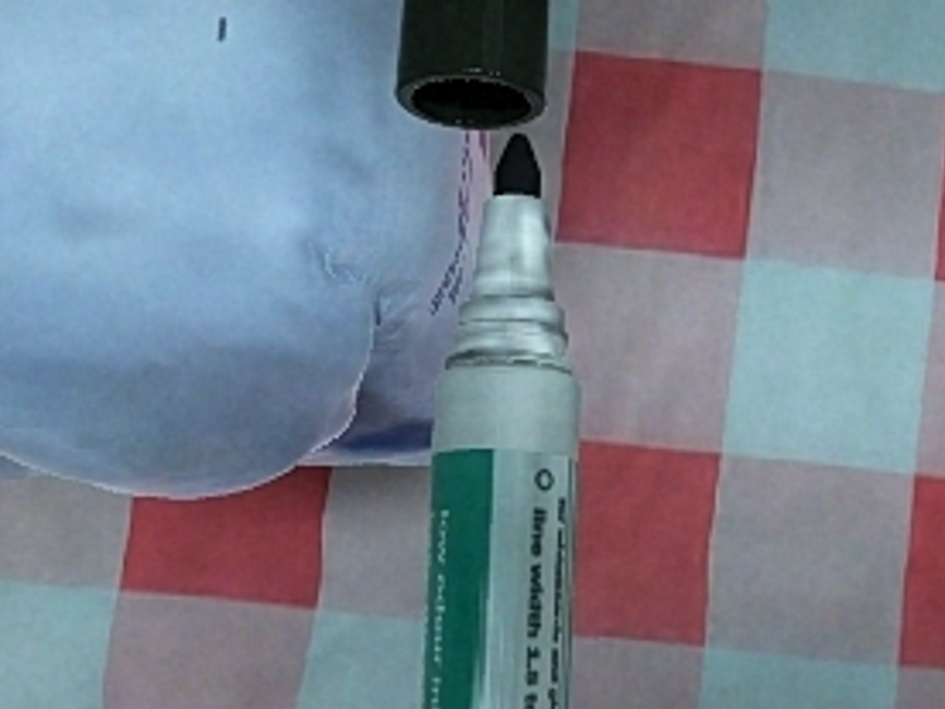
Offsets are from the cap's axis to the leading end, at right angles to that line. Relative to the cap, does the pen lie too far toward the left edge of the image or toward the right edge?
It lies too far toward the right edge.
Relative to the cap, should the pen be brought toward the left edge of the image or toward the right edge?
It should be brought toward the left edge.
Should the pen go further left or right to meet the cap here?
left
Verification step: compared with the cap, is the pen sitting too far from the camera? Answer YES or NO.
YES
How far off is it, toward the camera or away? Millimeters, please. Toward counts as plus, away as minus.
-2.0 mm
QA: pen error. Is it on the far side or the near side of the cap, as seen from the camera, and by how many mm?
Far side, 2.0 mm
